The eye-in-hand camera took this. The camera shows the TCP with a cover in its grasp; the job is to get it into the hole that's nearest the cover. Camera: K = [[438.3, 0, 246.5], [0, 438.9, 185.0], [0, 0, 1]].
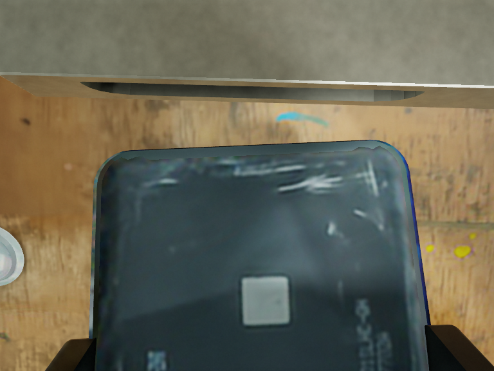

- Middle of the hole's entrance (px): (252, 92)
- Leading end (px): (250, 147)
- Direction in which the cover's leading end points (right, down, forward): [-0.05, -0.97, 0.23]
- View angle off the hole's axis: 74°
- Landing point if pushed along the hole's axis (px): (252, 94)
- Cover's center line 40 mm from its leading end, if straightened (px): (246, 305)
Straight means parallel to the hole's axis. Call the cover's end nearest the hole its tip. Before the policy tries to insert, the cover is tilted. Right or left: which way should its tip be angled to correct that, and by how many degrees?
Right, 4 degrees
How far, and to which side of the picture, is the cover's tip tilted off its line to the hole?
4° to the left
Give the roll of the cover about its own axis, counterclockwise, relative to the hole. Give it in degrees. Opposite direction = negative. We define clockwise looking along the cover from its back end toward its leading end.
-1
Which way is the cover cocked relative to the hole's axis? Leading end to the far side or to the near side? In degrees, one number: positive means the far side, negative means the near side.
+9
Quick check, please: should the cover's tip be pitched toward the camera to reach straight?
Yes
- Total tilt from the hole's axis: 10°
